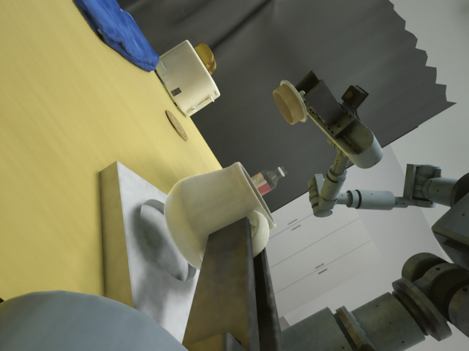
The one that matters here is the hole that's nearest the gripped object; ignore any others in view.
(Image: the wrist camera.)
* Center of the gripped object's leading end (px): (187, 233)
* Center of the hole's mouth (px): (171, 237)
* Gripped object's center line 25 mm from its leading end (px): (211, 219)
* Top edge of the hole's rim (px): (150, 199)
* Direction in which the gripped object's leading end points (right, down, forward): [-0.86, 0.51, 0.11]
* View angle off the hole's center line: 65°
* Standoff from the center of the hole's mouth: 19.5 mm
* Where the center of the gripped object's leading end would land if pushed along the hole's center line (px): (168, 244)
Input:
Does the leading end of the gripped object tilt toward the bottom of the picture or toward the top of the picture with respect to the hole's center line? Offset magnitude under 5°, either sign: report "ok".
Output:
ok
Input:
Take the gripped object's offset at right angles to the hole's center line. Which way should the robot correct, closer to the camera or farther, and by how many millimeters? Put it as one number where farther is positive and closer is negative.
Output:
+12.2 mm
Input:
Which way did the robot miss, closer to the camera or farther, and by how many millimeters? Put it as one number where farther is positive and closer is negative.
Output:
-12.2 mm
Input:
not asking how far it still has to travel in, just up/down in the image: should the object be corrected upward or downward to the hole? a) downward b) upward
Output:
b
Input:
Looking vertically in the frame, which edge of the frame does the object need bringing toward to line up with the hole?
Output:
The top edge
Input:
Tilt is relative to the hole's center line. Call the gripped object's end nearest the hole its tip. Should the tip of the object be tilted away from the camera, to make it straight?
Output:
No
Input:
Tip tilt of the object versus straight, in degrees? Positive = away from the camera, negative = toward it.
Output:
+2°
